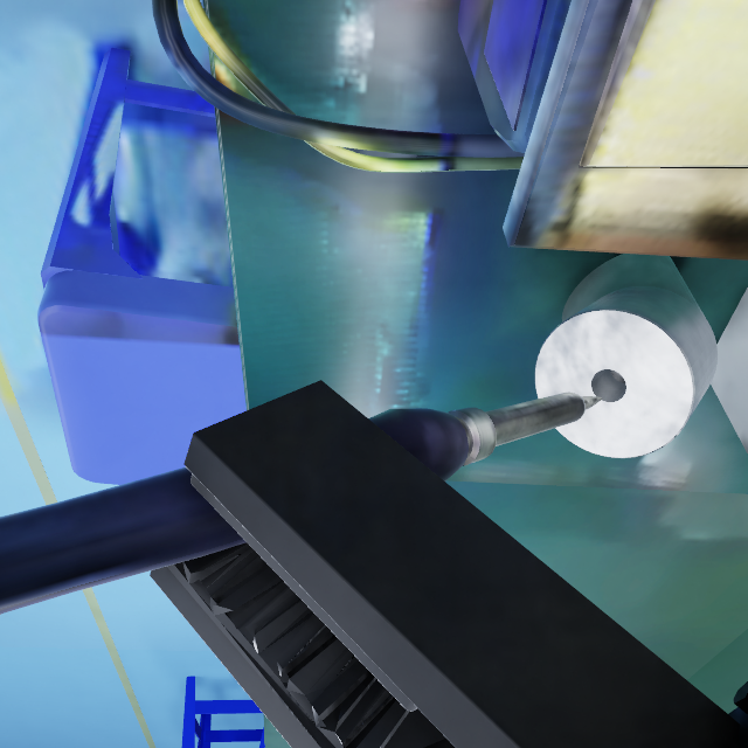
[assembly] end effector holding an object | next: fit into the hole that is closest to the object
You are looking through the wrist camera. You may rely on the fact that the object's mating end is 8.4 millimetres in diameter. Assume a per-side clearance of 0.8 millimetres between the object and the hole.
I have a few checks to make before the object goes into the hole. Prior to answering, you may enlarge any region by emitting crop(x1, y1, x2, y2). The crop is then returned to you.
crop(500, 310, 640, 450)
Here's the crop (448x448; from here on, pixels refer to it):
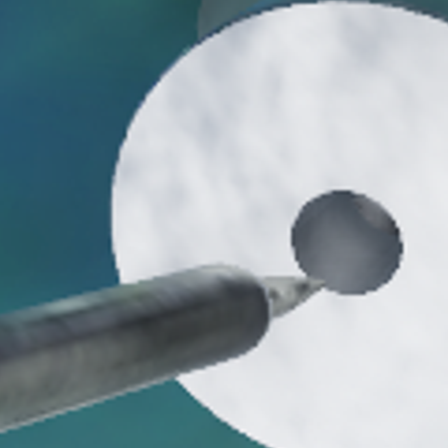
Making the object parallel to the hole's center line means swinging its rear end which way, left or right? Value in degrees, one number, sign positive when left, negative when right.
-12
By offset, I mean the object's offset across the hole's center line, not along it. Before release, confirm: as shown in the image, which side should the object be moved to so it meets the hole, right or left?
Right
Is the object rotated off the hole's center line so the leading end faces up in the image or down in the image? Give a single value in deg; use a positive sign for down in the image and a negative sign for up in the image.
7
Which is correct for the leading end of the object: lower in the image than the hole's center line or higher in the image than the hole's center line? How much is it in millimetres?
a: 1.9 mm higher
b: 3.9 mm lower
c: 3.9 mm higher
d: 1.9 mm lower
b
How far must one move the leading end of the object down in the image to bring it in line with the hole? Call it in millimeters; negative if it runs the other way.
-3.9
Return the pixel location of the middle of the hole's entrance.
(346, 243)
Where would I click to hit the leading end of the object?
(320, 284)
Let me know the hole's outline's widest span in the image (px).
115
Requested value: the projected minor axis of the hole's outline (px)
102
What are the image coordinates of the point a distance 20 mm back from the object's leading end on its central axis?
(204, 316)
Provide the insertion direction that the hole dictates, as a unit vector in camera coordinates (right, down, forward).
[0.58, -0.28, 0.77]
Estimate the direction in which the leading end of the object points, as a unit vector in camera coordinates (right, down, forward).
[0.73, -0.11, 0.68]
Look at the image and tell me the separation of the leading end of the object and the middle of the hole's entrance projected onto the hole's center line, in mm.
1.5
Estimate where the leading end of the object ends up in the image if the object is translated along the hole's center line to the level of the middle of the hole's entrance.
(325, 279)
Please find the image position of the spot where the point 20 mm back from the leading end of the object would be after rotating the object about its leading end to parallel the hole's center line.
(247, 357)
